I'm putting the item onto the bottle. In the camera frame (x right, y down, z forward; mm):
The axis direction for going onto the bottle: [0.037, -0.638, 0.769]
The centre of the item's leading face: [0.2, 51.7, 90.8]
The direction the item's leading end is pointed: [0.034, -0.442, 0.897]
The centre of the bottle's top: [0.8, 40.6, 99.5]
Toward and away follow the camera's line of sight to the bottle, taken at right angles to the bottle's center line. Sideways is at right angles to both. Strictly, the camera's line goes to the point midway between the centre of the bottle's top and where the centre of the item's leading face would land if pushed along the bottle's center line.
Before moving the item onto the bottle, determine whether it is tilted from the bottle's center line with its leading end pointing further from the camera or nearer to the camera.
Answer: further
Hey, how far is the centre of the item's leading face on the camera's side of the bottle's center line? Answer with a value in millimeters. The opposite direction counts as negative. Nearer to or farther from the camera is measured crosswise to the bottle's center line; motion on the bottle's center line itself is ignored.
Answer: -3
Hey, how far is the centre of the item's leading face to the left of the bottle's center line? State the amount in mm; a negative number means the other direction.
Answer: 0
